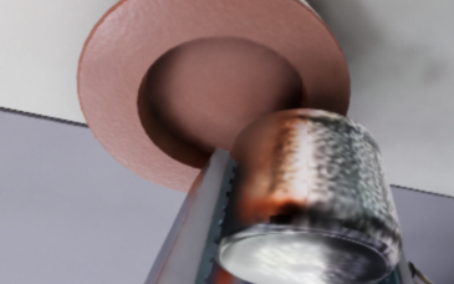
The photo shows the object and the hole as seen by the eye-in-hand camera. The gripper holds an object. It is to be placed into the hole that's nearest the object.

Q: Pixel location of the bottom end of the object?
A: [304, 163]
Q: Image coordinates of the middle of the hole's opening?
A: [228, 115]
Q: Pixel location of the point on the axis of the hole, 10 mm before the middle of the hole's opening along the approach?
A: [228, 132]
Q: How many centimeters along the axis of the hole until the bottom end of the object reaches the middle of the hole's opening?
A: 0.90 cm
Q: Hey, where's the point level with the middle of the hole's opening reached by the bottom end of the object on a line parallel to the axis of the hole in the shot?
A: [300, 148]
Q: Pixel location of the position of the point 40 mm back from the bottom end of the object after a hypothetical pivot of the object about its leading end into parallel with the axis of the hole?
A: [332, 257]
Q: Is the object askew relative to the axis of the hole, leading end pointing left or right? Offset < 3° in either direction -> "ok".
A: right
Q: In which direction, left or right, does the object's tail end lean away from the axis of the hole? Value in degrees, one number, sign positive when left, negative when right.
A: 14
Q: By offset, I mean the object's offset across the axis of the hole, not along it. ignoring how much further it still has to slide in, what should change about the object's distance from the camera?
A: make it closer
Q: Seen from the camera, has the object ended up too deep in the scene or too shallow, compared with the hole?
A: Too deep
